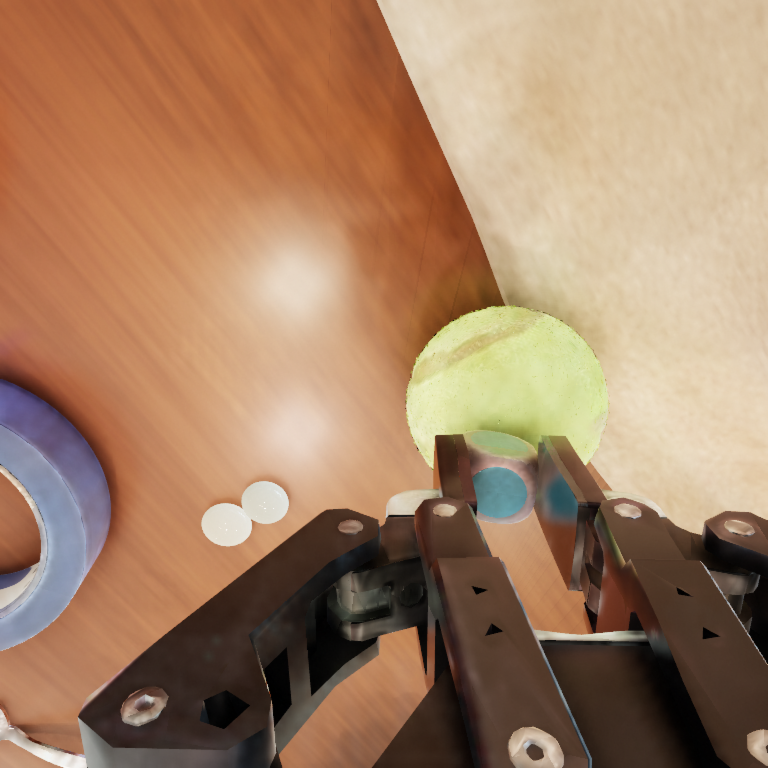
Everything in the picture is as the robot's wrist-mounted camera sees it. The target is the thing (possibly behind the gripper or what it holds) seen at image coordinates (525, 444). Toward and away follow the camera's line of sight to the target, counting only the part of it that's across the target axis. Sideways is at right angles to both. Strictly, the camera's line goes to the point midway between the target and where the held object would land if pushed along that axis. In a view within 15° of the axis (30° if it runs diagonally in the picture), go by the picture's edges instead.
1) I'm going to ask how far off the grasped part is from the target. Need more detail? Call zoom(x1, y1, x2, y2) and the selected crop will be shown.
zoom(390, 370, 570, 550)
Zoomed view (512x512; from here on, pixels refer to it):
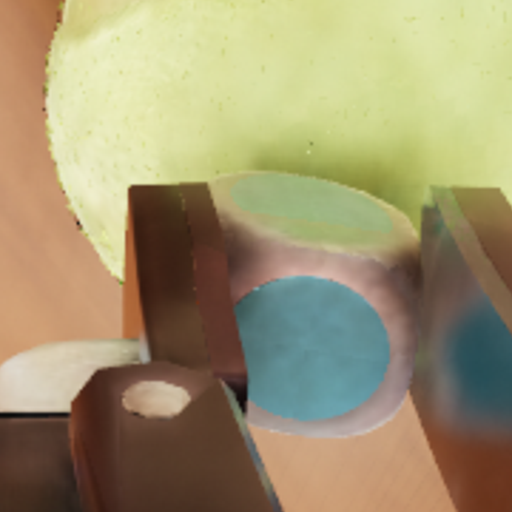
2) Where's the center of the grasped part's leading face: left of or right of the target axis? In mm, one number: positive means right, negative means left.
-10.9
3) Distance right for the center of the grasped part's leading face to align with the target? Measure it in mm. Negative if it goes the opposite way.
10.9
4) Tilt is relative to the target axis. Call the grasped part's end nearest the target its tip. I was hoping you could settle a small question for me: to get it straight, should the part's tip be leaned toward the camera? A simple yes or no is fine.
Yes
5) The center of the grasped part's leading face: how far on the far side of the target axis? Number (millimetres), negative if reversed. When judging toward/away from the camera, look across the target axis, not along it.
0.1
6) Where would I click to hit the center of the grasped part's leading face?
[284, 257]
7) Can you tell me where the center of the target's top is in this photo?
[385, 211]
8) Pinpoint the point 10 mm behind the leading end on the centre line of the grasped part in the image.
[299, 296]
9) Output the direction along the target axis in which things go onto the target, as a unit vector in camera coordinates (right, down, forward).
[-0.01, -0.36, 0.93]
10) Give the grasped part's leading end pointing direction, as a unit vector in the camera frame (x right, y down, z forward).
[0.02, -0.25, 0.97]
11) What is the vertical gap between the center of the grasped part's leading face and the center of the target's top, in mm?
1.2 mm
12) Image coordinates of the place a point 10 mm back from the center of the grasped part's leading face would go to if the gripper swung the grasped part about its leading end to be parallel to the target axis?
[301, 306]
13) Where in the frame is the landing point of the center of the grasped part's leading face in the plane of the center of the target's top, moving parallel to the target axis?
[283, 251]
